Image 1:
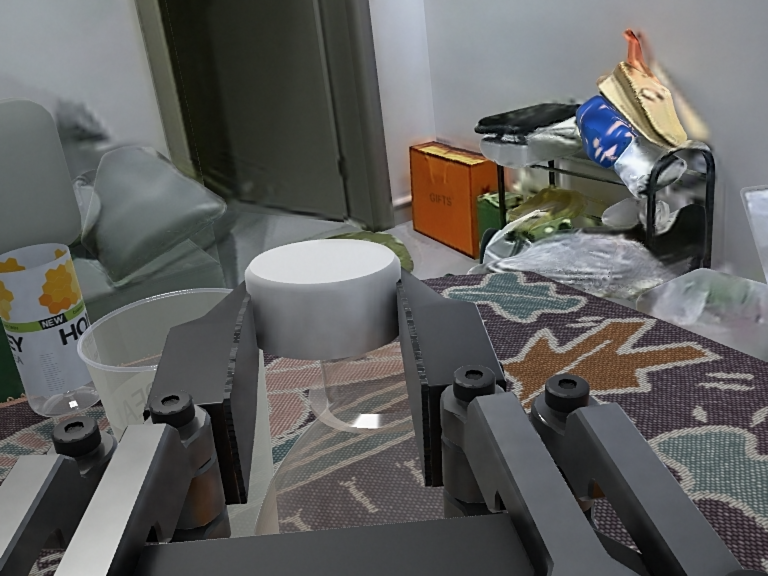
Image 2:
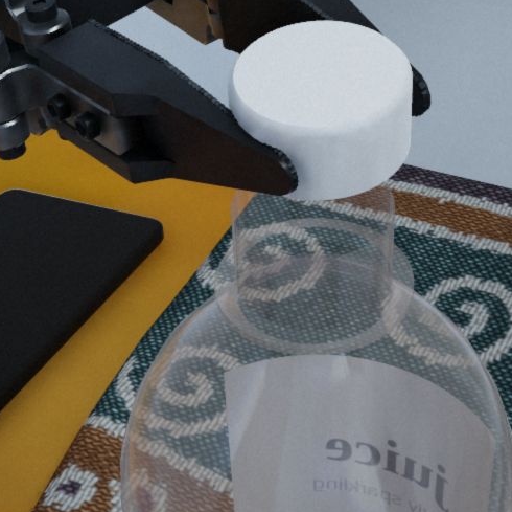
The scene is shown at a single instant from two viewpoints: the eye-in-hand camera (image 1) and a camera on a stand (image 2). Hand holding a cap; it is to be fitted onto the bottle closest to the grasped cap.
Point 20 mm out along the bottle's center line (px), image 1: (376, 303)
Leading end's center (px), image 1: (327, 328)
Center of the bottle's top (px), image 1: (386, 381)
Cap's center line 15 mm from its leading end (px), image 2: (318, 73)
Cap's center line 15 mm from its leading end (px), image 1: (322, 261)
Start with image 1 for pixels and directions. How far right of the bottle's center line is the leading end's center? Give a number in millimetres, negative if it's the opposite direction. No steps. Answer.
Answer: -11.3
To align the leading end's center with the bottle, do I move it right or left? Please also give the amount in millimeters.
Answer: Right, 11.3 mm
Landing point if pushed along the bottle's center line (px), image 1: (340, 409)
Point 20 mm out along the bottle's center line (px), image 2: (310, 189)
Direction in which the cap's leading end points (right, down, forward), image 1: [0.05, 0.94, 0.34]
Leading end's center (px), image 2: (321, 140)
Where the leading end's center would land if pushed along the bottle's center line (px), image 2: (322, 226)
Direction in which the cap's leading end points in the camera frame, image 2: [0.10, 0.67, 0.74]
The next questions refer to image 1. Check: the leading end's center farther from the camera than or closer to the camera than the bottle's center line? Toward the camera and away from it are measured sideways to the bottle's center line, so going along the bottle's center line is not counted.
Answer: Closer
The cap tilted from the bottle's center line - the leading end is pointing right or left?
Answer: Left
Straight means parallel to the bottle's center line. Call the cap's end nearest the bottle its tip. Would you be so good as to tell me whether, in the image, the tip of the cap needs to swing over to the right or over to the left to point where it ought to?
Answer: It needs to swing 4° over to the right.
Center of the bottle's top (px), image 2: (312, 276)
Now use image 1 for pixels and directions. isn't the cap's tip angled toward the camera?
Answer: yes
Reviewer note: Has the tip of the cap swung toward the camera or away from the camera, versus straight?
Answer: The tip has swung 3° toward the camera.
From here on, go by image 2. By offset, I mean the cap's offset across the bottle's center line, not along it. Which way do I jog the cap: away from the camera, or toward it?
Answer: toward
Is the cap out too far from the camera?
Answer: Yes
